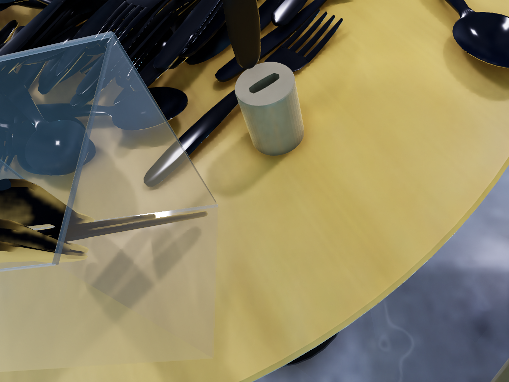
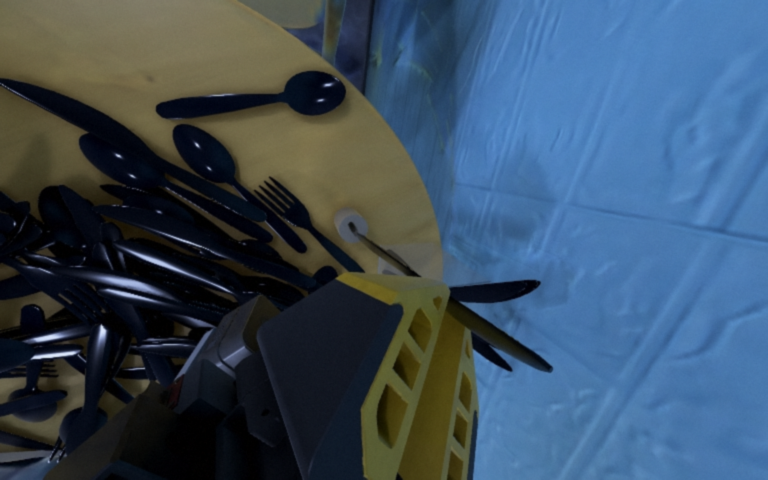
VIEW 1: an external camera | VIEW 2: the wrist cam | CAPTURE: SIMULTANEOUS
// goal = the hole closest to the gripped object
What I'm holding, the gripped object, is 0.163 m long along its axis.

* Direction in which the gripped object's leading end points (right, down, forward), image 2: [-0.41, -0.24, 0.88]
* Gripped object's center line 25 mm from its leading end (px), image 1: (241, 16)
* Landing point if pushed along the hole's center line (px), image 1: (257, 87)
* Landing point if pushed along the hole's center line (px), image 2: (355, 232)
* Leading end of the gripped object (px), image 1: (251, 65)
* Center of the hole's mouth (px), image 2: (353, 229)

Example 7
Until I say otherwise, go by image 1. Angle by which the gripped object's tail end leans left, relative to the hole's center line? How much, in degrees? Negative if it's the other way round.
-3.4

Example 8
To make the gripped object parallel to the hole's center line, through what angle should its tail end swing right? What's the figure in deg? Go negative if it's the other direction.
-3.4

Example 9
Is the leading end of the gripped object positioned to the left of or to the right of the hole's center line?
Left

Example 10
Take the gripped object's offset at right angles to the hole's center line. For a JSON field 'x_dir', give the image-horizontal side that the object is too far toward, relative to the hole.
left
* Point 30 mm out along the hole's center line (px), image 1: (248, 25)
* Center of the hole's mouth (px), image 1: (264, 83)

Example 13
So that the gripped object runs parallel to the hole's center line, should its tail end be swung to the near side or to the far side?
Far side

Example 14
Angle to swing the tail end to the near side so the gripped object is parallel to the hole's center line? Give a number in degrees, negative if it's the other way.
-6.1

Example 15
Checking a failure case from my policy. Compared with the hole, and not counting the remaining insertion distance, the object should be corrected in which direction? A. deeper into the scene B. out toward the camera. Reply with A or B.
A
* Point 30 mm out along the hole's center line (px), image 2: (361, 239)
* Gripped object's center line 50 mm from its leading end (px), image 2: (381, 253)
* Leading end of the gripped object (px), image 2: (358, 236)

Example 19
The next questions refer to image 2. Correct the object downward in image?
No

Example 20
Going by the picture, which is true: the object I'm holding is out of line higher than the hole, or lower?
lower
